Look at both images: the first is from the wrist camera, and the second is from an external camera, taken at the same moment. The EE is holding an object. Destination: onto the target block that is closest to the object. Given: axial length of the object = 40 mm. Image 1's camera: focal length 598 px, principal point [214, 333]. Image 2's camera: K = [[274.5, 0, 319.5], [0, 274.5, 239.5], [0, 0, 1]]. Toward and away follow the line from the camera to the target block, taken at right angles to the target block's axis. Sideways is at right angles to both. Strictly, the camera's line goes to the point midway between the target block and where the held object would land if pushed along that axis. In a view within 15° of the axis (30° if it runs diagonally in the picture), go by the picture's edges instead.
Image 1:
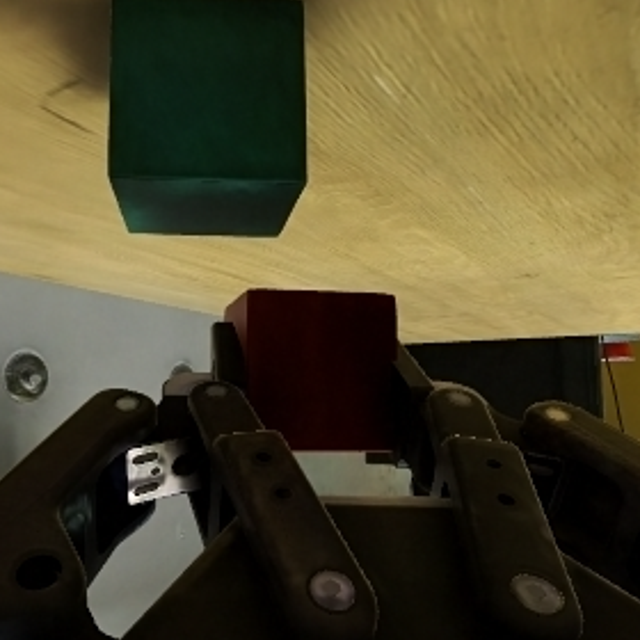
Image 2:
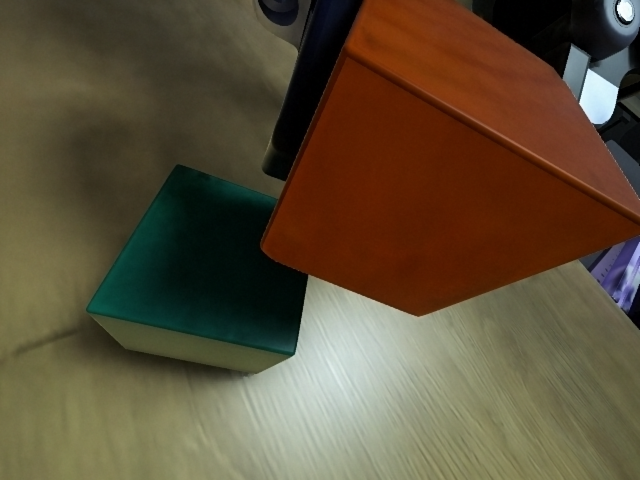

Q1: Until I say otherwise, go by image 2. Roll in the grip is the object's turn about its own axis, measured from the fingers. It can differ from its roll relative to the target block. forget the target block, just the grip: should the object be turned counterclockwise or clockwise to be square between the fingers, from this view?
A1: counterclockwise
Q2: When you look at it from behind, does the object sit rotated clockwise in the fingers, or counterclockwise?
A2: clockwise
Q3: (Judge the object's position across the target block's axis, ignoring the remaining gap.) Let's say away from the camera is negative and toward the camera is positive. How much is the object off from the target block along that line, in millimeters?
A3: -10.6 mm
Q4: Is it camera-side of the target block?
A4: No.
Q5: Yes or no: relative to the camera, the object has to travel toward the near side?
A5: Yes
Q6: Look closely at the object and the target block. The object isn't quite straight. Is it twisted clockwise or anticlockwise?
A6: clockwise
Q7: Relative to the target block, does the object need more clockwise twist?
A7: No.
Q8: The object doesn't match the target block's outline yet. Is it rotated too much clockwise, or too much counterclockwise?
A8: It's rotated too much clockwise.
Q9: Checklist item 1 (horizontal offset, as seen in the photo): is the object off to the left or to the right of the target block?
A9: Right
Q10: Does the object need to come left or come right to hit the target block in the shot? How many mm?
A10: Left, 25.0 mm
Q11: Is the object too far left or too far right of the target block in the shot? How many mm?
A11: Right, 25.0 mm
